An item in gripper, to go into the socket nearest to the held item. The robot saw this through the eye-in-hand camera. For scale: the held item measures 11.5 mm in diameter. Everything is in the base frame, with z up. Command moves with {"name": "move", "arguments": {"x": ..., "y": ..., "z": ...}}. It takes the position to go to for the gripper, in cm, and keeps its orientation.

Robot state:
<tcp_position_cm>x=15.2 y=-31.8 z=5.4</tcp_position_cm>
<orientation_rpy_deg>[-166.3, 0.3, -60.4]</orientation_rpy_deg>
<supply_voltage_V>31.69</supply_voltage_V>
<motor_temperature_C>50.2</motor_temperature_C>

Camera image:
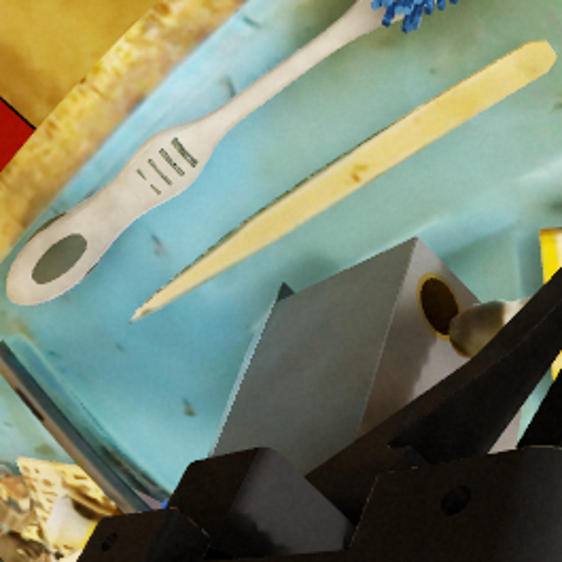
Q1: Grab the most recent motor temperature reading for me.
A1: 50.2 C

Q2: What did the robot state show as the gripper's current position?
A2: x=15.2 y=-31.8 z=5.4
